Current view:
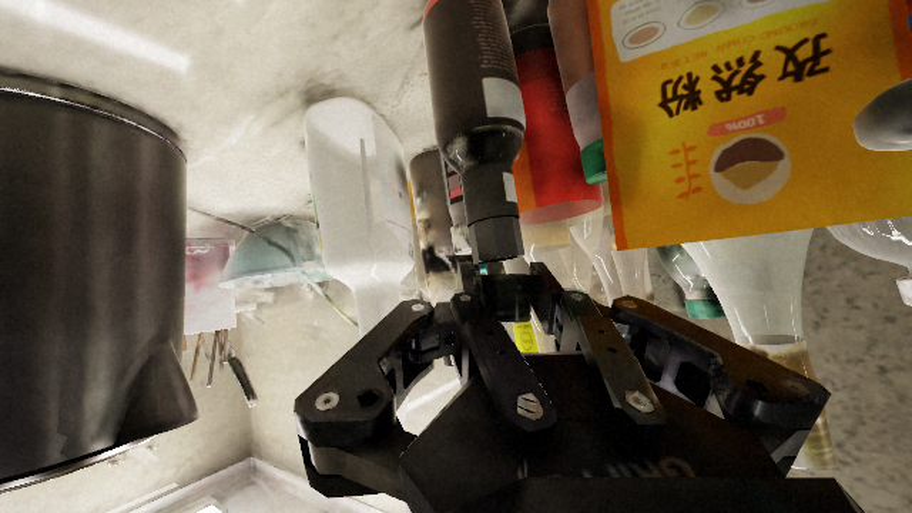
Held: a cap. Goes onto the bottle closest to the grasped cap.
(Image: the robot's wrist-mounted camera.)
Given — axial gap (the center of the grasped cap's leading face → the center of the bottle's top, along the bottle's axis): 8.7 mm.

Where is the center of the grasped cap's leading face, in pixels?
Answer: [498, 275]

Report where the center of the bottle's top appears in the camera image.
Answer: [499, 259]

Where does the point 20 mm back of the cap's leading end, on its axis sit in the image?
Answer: [500, 313]

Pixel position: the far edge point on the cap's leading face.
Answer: [499, 276]

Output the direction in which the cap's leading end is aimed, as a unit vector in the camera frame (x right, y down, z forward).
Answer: [-0.02, -0.99, 0.11]

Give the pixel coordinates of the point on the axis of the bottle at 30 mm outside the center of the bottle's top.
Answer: [508, 314]

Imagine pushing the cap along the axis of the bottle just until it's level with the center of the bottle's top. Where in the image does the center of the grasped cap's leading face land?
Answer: [496, 259]

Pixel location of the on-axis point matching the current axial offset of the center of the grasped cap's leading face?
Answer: [501, 275]

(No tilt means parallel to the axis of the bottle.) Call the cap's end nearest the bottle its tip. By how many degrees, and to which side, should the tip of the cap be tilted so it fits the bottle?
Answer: 7° to the left

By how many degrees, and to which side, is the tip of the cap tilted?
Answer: 7° to the right

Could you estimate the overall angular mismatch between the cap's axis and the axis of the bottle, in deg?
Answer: 7°
